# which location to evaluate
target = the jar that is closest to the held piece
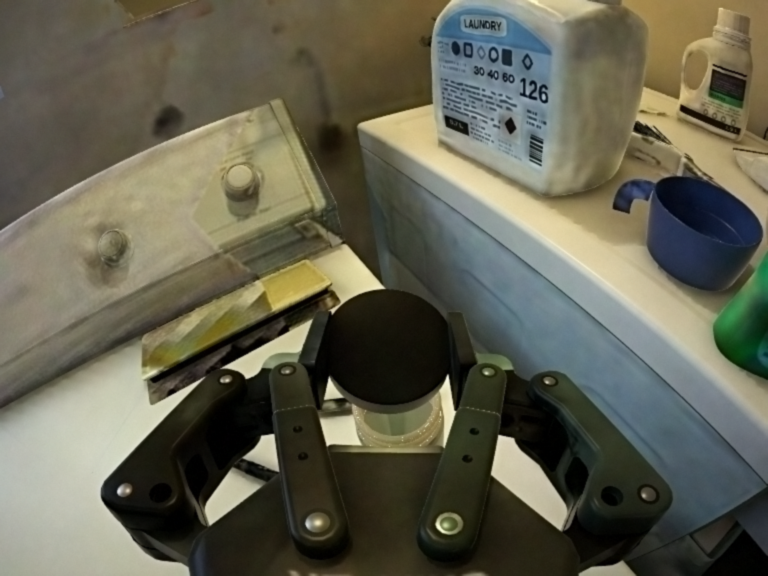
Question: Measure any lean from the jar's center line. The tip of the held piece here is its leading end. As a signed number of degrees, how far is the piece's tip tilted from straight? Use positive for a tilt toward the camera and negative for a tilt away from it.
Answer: -14°

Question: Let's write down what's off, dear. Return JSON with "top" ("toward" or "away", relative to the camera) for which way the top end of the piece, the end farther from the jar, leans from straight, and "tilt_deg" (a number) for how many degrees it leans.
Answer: {"top": "toward", "tilt_deg": 14}

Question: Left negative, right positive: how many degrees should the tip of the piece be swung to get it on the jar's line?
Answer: 5°
